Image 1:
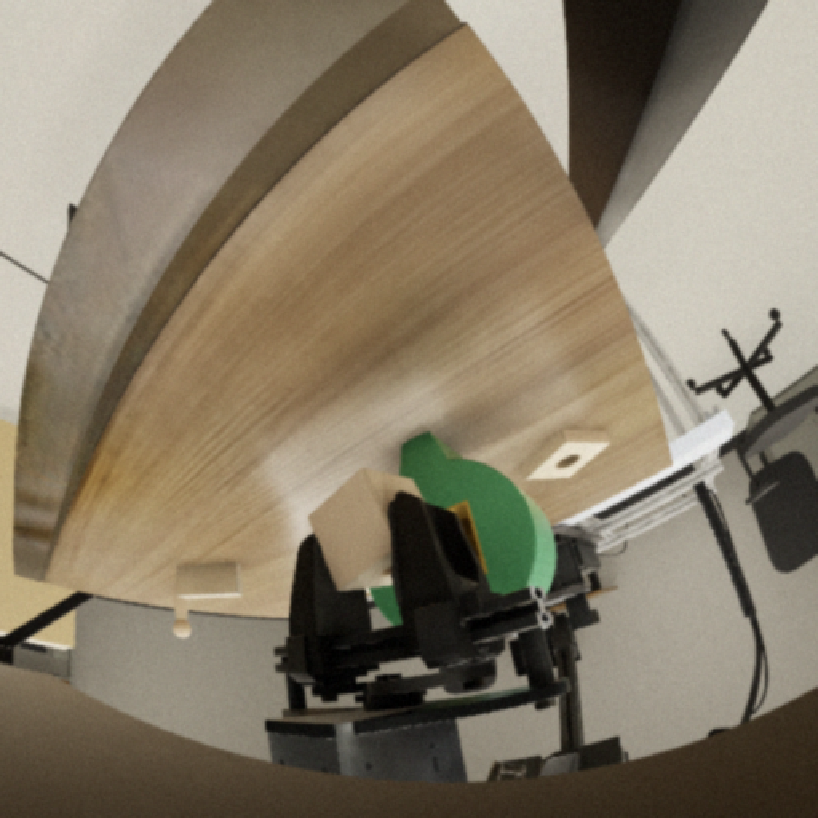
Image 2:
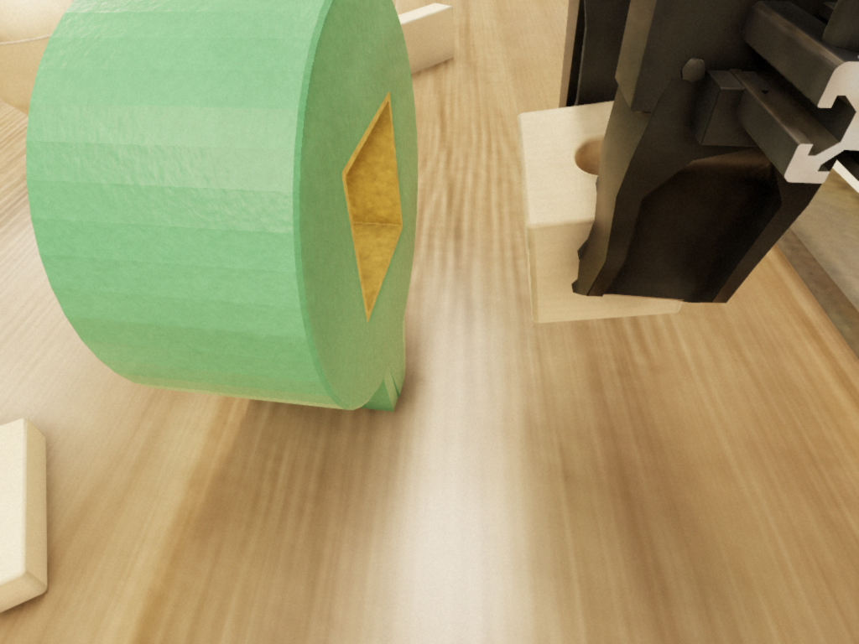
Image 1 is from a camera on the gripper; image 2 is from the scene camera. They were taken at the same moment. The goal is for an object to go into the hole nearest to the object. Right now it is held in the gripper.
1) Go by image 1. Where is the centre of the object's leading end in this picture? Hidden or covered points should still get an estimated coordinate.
[401, 533]
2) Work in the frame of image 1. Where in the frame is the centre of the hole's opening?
[441, 549]
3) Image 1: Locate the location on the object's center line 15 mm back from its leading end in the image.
[376, 532]
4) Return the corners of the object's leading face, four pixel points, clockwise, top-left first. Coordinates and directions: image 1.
[360, 522], [413, 478], [450, 544], [390, 586]
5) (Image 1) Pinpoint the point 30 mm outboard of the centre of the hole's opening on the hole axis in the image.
[405, 538]
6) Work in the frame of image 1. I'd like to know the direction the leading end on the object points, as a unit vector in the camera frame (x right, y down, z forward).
[0.57, 0.26, 0.78]
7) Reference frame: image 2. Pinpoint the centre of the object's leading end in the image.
[524, 221]
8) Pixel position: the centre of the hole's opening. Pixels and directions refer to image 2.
[378, 205]
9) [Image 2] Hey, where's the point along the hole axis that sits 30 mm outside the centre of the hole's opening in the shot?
[525, 213]
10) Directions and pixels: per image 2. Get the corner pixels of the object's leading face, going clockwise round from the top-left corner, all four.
[515, 112], [525, 227], [532, 324], [522, 217]
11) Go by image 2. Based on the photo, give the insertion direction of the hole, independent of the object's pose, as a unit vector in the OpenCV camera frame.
[-0.98, -0.08, 0.16]
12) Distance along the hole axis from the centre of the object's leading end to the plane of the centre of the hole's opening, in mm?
30 mm
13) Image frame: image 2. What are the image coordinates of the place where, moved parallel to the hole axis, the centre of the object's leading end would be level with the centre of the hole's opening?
[380, 214]
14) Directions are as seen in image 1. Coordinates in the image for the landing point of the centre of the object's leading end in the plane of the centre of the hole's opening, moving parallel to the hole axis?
[438, 544]
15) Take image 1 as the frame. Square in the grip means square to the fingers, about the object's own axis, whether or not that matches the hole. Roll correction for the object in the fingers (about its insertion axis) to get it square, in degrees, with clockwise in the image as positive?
14°
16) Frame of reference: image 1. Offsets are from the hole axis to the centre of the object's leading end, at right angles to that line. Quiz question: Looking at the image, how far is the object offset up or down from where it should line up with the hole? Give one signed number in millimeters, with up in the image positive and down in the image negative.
+2 mm
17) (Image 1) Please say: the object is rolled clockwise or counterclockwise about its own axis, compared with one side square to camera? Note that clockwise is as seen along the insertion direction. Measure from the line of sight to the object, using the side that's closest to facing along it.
counterclockwise
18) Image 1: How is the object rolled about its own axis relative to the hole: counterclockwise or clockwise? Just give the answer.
counterclockwise
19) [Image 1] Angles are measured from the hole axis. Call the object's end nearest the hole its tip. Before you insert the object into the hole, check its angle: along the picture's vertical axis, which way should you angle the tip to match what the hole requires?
Down
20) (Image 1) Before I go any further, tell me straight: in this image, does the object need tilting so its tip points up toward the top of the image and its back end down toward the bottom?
No
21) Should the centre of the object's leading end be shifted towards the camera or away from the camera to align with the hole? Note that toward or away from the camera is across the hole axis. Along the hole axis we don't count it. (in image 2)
towards
